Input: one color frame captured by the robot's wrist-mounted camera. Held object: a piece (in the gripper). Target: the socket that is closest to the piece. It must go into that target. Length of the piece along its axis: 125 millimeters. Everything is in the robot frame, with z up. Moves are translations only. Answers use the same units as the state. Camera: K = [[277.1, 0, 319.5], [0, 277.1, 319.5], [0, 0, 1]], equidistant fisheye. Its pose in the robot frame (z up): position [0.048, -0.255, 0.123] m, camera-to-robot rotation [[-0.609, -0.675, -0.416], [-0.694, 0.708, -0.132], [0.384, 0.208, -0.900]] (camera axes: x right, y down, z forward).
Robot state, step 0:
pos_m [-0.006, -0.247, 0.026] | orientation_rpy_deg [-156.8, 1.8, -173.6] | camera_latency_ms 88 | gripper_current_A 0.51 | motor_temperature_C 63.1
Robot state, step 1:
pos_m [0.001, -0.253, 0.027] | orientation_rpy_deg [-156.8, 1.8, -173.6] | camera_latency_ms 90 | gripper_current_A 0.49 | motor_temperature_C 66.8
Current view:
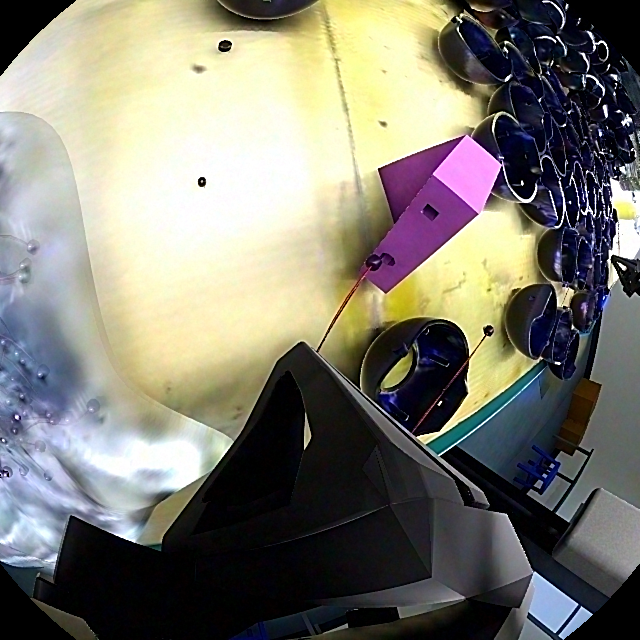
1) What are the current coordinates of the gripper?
[0.001, -0.253, 0.027]
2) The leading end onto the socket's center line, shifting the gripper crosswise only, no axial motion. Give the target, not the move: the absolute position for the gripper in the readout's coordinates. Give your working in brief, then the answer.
Now at [0.001, -0.253, 0.027]
Move by [-0.003, -0.001, 0.003]
x: 0.001 - 0.003 = -0.002
y: -0.253 - 0.001 = -0.254
z: 0.027 + 0.003 = 0.030
So: [-0.002, -0.254, 0.030]
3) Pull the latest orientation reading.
[-156.8, 1.8, -173.6]
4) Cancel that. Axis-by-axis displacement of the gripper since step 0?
[0.007, -0.006, 0.001]
